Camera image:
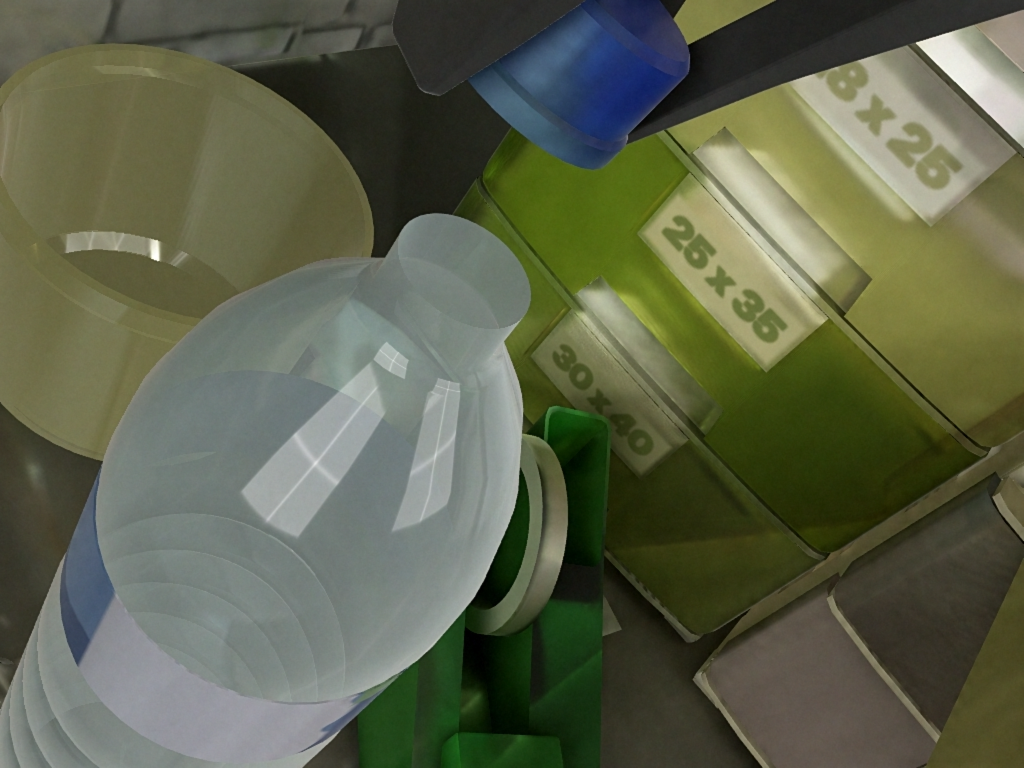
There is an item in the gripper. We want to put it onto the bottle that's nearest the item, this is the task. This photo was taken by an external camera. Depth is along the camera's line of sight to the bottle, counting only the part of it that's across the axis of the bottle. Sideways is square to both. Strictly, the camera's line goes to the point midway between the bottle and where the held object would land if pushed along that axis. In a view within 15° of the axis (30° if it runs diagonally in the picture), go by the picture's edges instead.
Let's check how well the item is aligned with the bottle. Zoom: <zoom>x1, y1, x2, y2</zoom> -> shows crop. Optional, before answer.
<zoom>170, 0, 660, 490</zoom>
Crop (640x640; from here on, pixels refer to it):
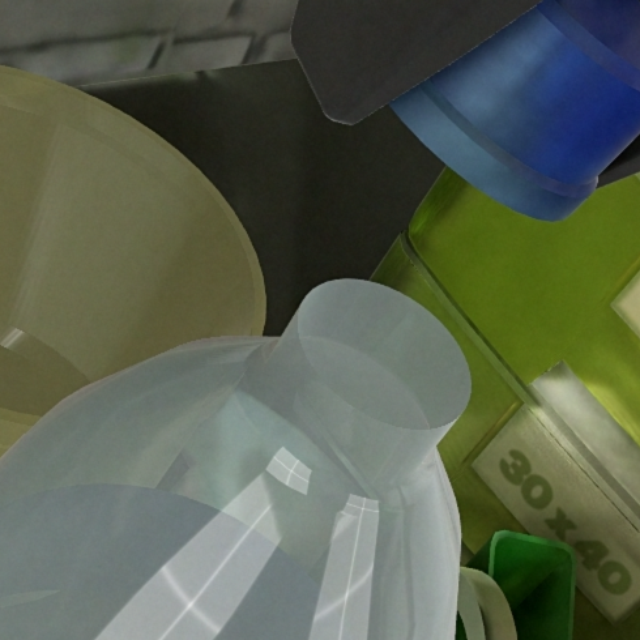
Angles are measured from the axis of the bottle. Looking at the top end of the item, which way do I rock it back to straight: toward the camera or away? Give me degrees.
Toward the camera, 10°
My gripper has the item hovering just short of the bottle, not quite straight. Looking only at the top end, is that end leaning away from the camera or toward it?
Away from the camera.
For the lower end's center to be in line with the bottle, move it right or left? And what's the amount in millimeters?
8.6 mm right
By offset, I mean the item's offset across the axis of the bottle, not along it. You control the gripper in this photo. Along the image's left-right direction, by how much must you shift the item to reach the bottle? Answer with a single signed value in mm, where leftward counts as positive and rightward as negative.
-8.6 mm
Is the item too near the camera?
No
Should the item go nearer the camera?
Yes
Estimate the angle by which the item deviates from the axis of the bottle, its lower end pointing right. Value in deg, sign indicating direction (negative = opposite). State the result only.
-8
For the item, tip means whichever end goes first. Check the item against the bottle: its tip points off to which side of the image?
Left
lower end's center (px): [466, 108]
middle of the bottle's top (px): [386, 351]
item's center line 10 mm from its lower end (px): [522, 46]
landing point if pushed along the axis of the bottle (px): [346, 295]
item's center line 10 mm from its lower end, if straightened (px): [509, 42]
